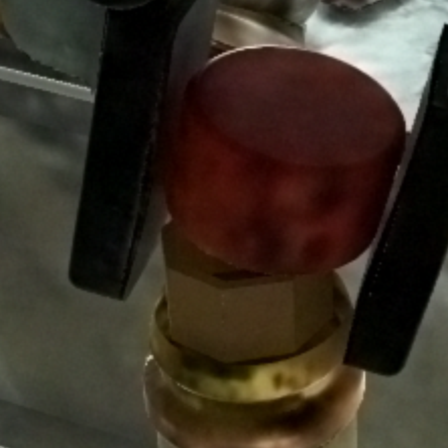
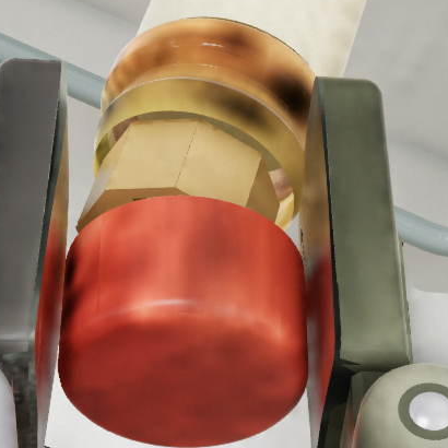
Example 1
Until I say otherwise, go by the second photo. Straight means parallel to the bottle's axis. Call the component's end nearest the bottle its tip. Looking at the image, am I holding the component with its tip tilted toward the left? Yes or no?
Yes
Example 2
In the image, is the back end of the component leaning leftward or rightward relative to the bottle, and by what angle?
Rightward, 13°
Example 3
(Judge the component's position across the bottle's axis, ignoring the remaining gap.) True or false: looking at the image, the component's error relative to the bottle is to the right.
True
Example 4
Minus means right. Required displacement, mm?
2 mm
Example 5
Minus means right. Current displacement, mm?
-2 mm
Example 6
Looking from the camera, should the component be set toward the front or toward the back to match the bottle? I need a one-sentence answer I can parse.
It should be set toward the back.
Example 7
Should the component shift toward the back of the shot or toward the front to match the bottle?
Toward the back
